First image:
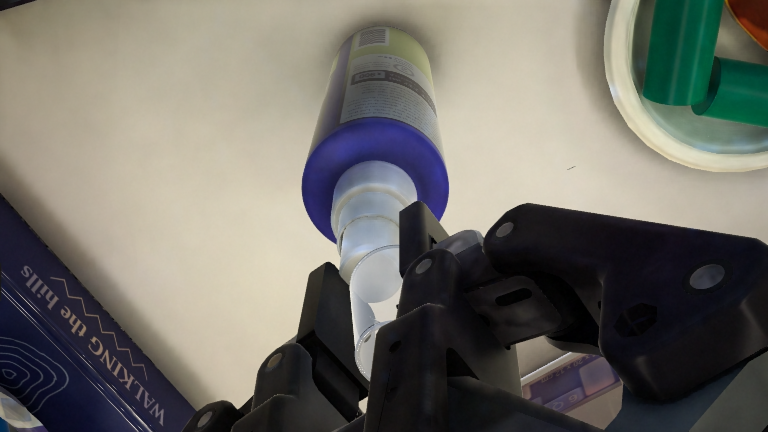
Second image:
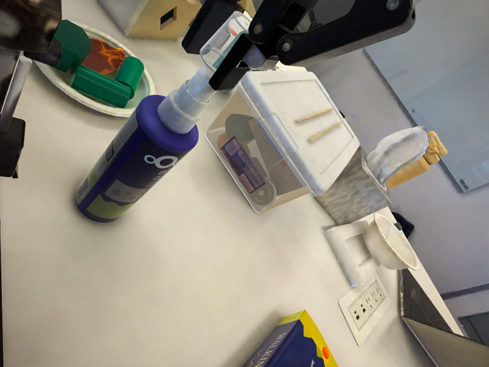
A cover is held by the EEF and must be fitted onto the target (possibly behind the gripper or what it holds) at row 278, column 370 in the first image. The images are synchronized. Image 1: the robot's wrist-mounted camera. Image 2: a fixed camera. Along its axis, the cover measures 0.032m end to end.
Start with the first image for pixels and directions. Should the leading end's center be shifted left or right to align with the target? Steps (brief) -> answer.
Leading end at (397, 286), target at (370, 278)
Gap along the axis ≈ 3.5 mm
Pushed straight on, it lands at (397, 279)
Its miss has a component of 27.0 px right
Scale that way ≈ 3.67 px/mm
Offset = 27.0 / 3.67 = 7.4 mm
Final answer: Left

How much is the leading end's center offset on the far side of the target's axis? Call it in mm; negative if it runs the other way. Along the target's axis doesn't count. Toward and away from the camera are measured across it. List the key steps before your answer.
The first image: leading end at (397, 286), target at (370, 278)
The second image: leading end at (216, 63), target at (213, 73)
Let g be the gap along the axis, d the offset away from the first image's camera, and s the offset to the right in the first image
s ≈ 7.4 mm
In the first image it looks 1.9 mm out along the axis: 0.56 g + 0.83 d - 0.03 s = 1.9
In the second image it looks 5.9 mm out along the axis: 0.91 g + 0.18 d + 0.37 s = 5.9
Solving: g = 3.4 mm, d = 0.2 mm
Final answer: 0.2

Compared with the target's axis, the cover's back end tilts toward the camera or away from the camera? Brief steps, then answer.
Leading end at (397, 286)
10 mm back along its center line: (397, 306)
If it were straight, that would be at (398, 309)
The difference has a component of 2.5 px toward the camera
At about 3.18 px/mm, that's 2.5 / 3.18 = 0.8 mm
Its back end leans asin(0.8 / 10) = 5° that way, so its leading end points away from the camera
Final answer: Toward
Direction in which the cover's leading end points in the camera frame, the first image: [0.03, -0.41, 0.91]
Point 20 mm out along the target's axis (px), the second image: (234, 50)
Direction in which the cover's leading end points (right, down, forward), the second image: [-0.62, 0.48, 0.62]
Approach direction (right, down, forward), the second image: [-0.68, 0.48, 0.56]
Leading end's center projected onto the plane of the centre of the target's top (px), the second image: (213, 67)

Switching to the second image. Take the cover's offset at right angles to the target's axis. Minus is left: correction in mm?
2.9 mm
